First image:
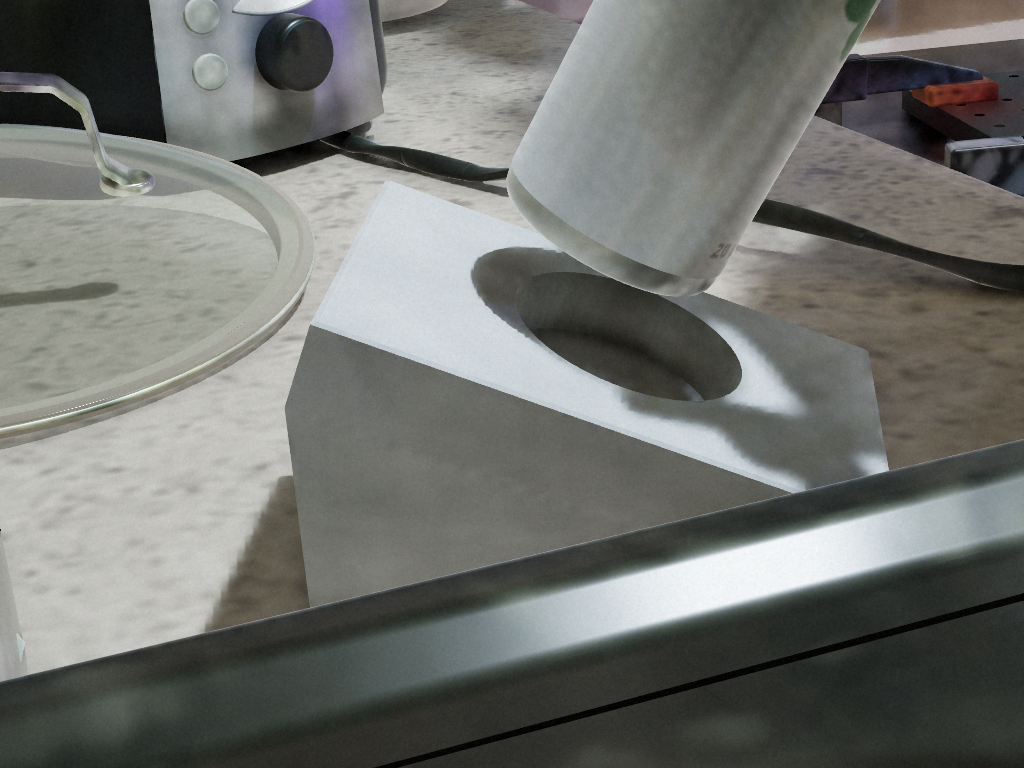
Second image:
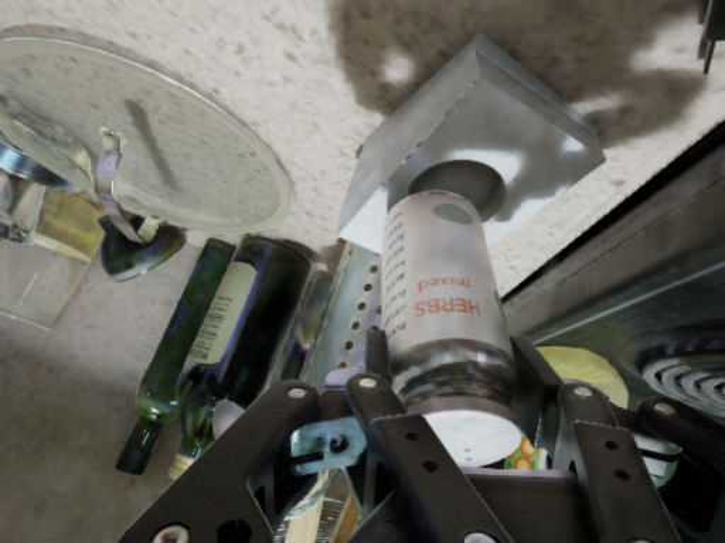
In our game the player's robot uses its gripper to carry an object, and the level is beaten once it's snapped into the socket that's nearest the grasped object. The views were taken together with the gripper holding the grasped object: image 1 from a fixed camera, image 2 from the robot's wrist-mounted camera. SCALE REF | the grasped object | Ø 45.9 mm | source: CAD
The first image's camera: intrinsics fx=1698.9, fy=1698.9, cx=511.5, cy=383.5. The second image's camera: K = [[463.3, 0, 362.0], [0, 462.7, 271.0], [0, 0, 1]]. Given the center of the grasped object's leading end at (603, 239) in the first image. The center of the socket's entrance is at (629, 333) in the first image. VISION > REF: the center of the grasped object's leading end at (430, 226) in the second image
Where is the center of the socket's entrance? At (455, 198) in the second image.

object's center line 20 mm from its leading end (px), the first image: (652, 151)
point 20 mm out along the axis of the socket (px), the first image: (665, 244)
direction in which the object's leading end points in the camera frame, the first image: [-0.44, 0.81, 0.39]
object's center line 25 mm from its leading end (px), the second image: (435, 263)
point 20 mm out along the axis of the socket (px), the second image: (458, 229)
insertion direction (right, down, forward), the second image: [0.04, -0.80, 0.60]
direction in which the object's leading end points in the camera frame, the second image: [0.03, -0.71, 0.71]
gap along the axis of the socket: 14 mm
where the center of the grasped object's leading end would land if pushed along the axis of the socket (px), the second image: (429, 205)
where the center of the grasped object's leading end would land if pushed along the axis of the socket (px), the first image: (580, 300)
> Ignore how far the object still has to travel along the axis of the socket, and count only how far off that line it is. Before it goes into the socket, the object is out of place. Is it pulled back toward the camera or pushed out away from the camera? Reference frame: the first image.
Pushed out
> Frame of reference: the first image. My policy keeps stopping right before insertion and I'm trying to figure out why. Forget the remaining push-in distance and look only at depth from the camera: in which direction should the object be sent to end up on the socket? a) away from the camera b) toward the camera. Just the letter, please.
b
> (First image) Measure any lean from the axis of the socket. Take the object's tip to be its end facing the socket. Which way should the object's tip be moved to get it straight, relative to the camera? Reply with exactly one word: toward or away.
away
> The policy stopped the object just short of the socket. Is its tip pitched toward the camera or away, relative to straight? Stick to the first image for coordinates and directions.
Its tip is pitched toward the camera.
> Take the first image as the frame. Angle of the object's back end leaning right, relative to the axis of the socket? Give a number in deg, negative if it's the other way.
+7
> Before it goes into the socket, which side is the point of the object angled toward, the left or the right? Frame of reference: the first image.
It's angled toward the left.
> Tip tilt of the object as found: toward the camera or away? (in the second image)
As found, the tip is tilted 8° away from the camera.
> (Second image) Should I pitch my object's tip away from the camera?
No.
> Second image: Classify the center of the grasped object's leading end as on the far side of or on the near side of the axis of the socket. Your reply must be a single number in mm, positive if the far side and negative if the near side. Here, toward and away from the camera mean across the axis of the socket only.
+3
